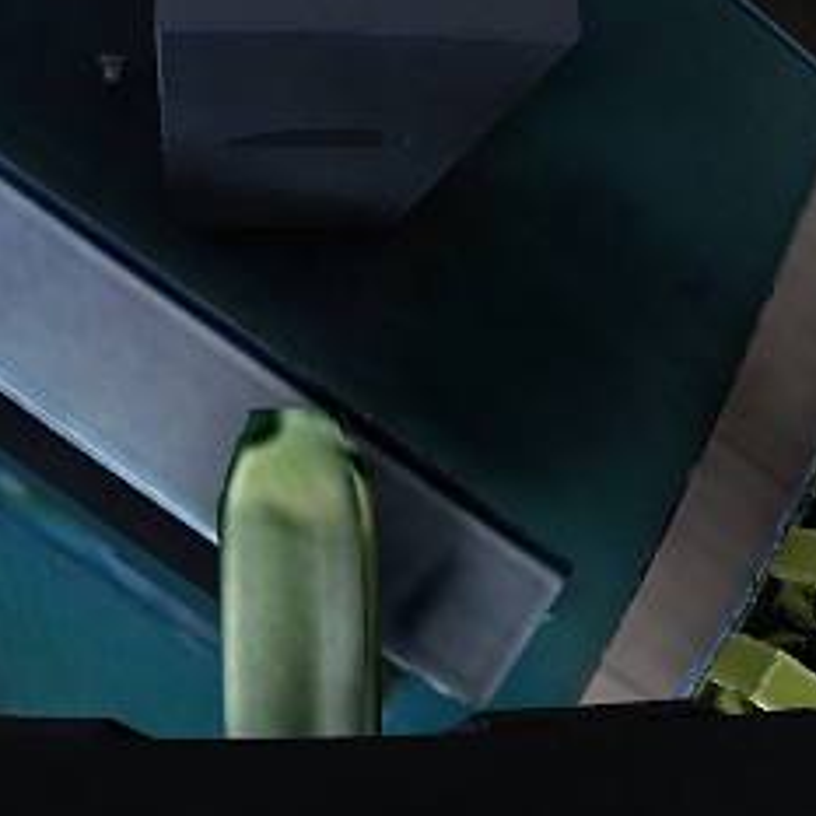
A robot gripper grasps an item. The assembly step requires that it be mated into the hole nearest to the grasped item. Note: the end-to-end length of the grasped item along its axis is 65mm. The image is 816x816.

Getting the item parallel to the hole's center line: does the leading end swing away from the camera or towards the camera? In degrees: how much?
Away, 6°
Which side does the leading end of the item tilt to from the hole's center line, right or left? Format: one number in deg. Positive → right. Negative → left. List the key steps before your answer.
Leading end at [296, 406]
30 mm back along its center line: [299, 648]
If it were straight, that would be at [303, 654]
The difference has a component of 4.0 px left
At about 8.15 px/mm, that's 4.0 / 8.15 = 0.5 mm
Its tail end leans asin(0.5 / 30) = 1° that way, so its leading end points right
Final answer: 1
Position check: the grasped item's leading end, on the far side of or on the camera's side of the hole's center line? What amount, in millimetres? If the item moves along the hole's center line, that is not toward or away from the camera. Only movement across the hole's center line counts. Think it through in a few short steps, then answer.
Leading end at [296, 406], hole at [322, 138]
Gap along the axis ≈ 34.3 mm
Pushed straight in, it lands at [292, 128]
Its miss has a component of 10.6 px towards the camera
Scale that way ≈ 2.07 px/mm
Offset = 10.6 / 2.07 = 5.1 mm
Final answer: Camera's side, 5.1 mm
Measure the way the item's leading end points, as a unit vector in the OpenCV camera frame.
[0.00, -1.00, -0.08]
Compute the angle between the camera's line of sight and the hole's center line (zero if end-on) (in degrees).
75°
